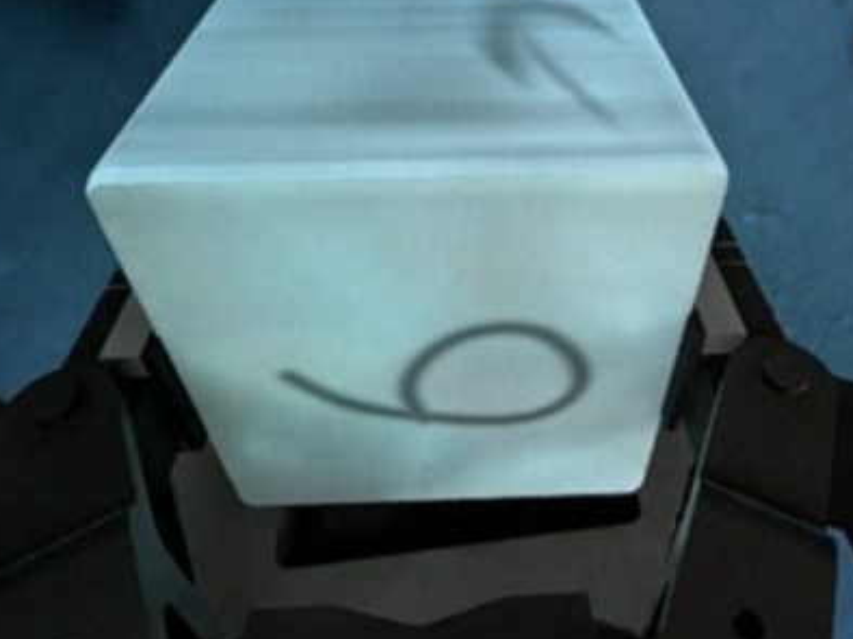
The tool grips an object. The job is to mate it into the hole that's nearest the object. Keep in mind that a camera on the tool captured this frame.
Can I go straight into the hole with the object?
No. Swing the object's tail end 11.2° towards the camera, pivoting on its leading end. Twist it 5.0° counterclockwise, as seen from its tail end. Then guide it straight in.

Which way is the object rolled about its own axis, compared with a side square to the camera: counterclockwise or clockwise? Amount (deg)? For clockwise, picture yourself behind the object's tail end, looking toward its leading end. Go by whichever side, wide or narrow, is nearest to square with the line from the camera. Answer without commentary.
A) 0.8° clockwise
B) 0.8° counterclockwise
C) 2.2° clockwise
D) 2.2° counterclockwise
C
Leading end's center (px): (444, 341)
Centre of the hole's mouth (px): (447, 370)
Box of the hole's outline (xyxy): [273, 230, 644, 571]
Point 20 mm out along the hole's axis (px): (446, 327)
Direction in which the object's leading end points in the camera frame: [-0.01, 0.78, 0.63]
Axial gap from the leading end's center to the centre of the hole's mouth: 13.2 mm
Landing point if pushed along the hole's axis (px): (445, 368)
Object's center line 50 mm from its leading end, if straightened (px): (439, 189)
